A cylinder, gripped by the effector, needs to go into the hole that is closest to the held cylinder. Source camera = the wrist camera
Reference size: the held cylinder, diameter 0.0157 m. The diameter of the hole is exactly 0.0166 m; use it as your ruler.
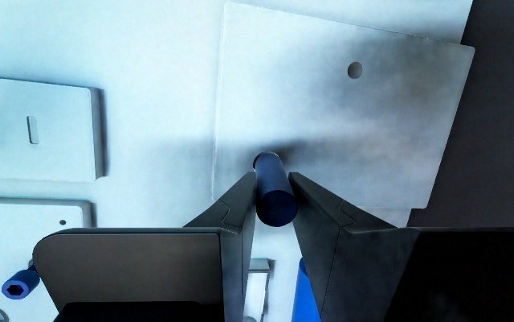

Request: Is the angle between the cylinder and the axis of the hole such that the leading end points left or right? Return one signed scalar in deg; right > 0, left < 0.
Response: 8
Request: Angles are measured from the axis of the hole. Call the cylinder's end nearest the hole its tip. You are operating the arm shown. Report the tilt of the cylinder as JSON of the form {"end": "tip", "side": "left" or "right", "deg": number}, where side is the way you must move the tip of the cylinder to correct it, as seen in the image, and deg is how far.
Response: {"end": "tip", "side": "left", "deg": 8}
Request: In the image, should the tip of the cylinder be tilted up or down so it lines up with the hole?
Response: down
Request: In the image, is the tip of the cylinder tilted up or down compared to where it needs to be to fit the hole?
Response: up
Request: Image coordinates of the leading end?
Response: [268, 166]
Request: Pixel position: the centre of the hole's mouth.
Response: [267, 165]
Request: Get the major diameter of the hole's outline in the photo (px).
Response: 28
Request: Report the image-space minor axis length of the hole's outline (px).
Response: 27
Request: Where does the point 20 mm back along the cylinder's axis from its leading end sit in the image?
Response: [271, 179]
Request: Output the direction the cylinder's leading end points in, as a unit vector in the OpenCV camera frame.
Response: [-0.02, -0.31, 0.95]
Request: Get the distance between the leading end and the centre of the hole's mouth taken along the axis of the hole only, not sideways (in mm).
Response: 3.1
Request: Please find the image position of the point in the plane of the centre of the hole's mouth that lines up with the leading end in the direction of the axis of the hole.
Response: [267, 164]
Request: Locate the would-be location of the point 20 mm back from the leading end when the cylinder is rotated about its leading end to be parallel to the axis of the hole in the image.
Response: [276, 177]
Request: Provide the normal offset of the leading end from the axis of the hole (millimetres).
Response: 0.5
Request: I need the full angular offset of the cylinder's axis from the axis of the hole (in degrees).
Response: 9
